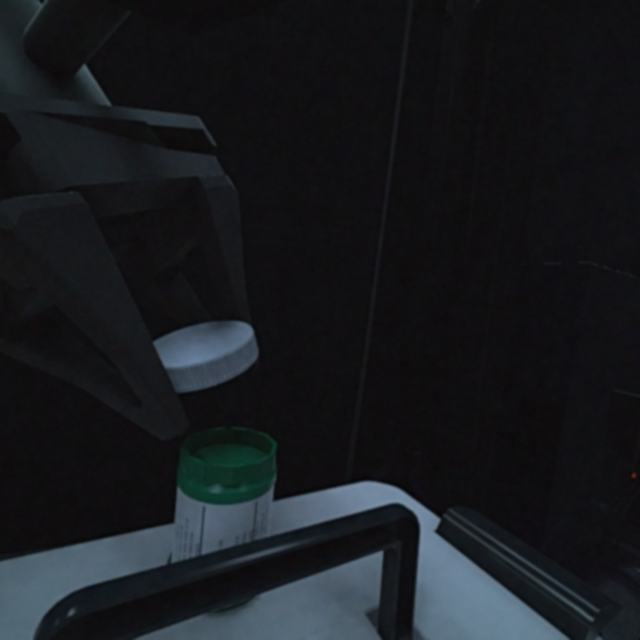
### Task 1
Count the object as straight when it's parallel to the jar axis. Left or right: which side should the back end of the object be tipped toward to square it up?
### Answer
Right
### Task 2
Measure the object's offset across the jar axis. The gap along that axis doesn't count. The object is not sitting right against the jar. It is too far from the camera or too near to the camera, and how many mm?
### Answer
Too far from the camera, by 5.0 mm.
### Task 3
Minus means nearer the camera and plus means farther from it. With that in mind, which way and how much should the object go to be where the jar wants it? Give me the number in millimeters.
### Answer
-5.0 mm
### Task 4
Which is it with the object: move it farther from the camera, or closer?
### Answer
Move it closer to the camera, 5.0 mm.
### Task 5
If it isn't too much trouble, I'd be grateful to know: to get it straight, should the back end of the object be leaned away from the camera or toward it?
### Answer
Away
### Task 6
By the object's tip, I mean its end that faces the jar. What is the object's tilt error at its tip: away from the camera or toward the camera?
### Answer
The tip is off by 13° away from the camera.
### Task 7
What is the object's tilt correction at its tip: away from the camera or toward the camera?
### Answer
The tip needs 13° toward the camera.
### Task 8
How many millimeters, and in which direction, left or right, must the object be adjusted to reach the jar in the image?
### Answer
12.2 mm, right
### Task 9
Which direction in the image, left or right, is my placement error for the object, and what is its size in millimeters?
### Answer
Left, 12.2 mm
